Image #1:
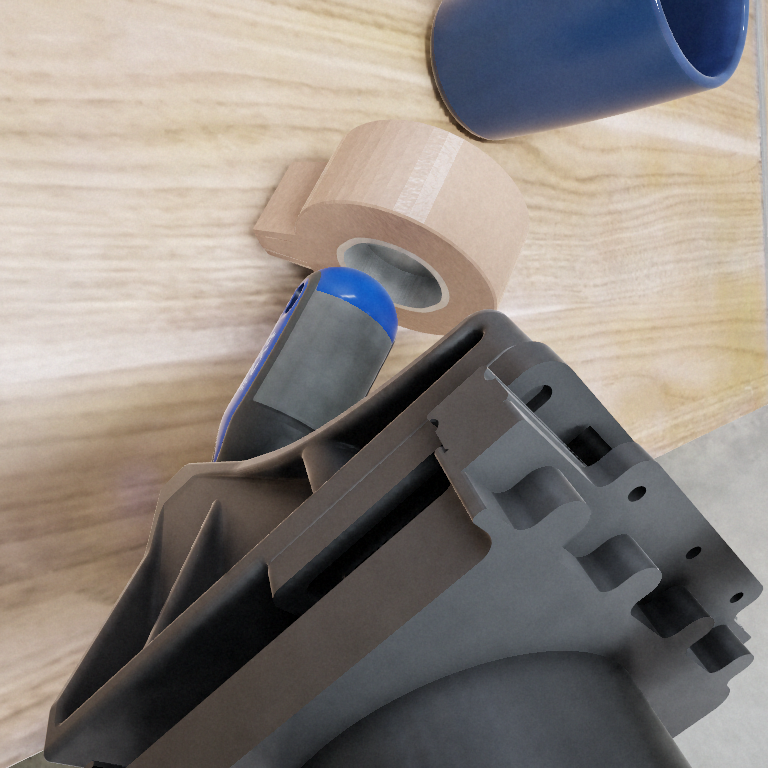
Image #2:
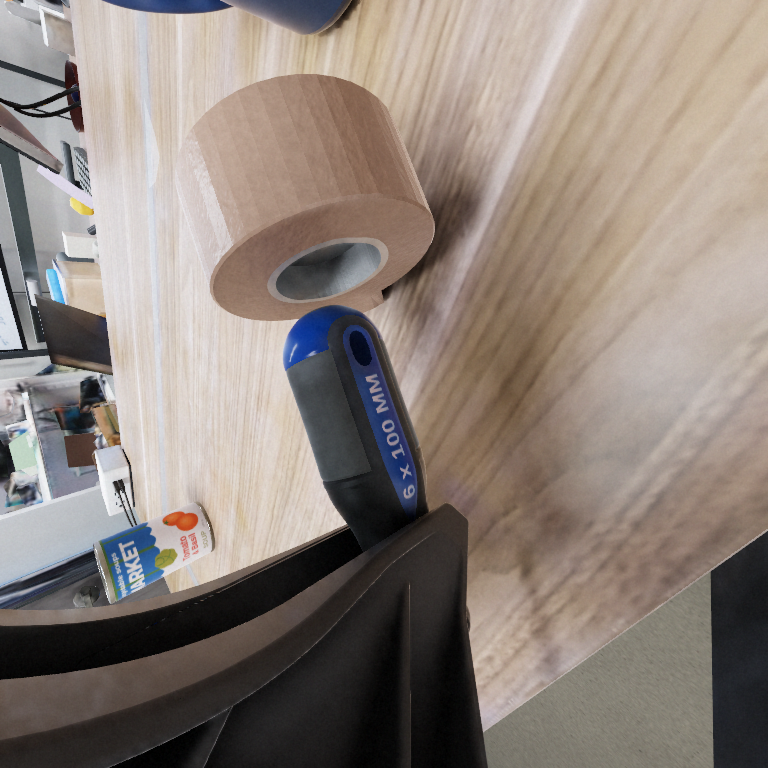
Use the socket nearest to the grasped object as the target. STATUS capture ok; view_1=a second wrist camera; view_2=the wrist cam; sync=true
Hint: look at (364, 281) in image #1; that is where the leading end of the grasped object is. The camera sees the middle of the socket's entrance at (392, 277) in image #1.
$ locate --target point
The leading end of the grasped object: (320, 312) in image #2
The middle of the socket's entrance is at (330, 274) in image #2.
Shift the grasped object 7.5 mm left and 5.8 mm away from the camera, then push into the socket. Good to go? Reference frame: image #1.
Not yet. That move goes the wrong way. Move the grasped object 7.5 mm right and 5.8 mm away from the camera. Then guide it straight in.
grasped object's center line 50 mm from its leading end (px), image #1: (289, 420)
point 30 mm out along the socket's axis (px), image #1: (354, 355)
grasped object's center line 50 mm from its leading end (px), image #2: (369, 454)
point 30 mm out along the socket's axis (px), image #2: (361, 362)
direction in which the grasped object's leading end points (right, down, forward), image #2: [-0.33, -0.94, 0.05]
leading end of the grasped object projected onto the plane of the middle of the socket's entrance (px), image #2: (312, 288)
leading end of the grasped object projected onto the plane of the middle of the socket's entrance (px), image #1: (375, 259)
